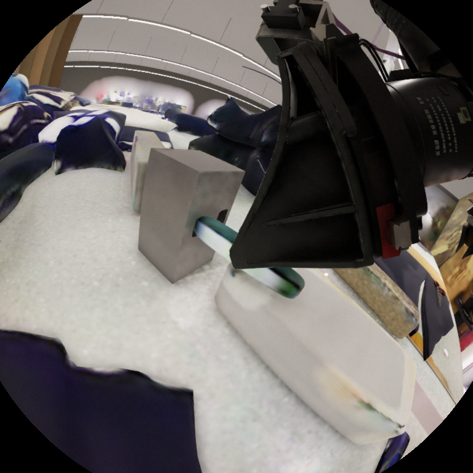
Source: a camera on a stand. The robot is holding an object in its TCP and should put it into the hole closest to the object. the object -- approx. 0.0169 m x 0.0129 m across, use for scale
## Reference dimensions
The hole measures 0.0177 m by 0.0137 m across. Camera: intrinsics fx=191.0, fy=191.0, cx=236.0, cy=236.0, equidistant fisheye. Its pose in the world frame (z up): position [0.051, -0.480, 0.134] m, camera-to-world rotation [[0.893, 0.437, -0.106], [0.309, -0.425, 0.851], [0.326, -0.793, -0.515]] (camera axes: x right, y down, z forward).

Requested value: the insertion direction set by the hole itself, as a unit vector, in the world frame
[-0.97, 0.25, 0.00]

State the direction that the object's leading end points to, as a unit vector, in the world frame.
[-0.97, 0.22, 0.01]

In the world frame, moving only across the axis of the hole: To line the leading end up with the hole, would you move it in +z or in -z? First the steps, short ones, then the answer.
Move down in the image ≈ 1.6 mm, along [-0.15, -0.58, -0.80]
Move away from the camera ≈ 8.2 mm, along [0.20, 0.78, -0.60]
z: 1.6 × -0.8 + 8.2 × -0.6 = -6.2 mm
Answer: -z

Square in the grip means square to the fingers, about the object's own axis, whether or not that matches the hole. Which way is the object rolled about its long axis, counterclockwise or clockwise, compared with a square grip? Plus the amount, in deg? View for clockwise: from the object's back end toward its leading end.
9 deg counterclockwise

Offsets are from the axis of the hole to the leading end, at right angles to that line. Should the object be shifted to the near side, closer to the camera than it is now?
No

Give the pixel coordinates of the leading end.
[197, 222]

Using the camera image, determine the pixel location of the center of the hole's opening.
[199, 226]

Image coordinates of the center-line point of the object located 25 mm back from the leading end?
[224, 240]
